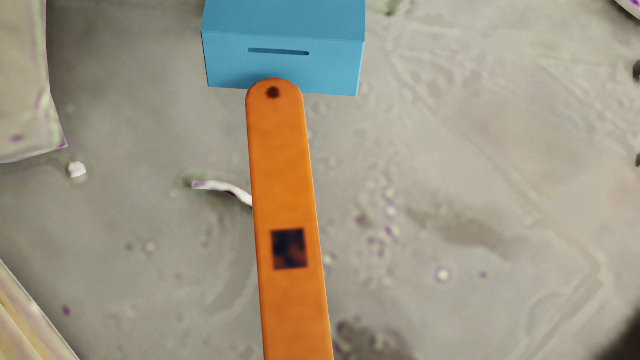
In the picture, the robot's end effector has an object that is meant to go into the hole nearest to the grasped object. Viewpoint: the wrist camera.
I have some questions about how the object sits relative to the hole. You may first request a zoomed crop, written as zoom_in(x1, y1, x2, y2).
zoom_in(170, 20, 420, 270)
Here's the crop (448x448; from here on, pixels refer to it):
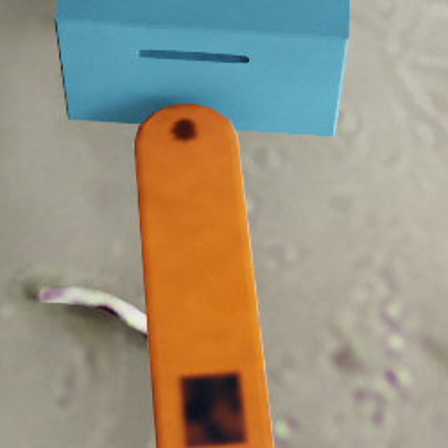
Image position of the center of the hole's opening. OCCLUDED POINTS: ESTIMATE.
x=193, y=56
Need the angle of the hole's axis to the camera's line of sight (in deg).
48 degrees
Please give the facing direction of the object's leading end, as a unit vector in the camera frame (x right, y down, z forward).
[-0.11, -0.88, 0.46]
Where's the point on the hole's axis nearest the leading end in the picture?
x=192, y=63
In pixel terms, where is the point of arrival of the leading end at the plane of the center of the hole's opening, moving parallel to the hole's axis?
x=183, y=97
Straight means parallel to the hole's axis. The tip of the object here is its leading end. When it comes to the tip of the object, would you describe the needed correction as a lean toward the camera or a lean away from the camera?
Away
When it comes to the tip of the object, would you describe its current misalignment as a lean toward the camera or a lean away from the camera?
Toward
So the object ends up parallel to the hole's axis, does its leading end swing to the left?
no
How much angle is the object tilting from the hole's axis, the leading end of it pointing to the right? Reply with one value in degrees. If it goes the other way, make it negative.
-9
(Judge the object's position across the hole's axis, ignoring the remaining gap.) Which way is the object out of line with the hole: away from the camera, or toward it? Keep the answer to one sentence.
It is out of line away from the camera.
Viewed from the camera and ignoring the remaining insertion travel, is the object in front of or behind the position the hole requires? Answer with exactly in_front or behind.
behind
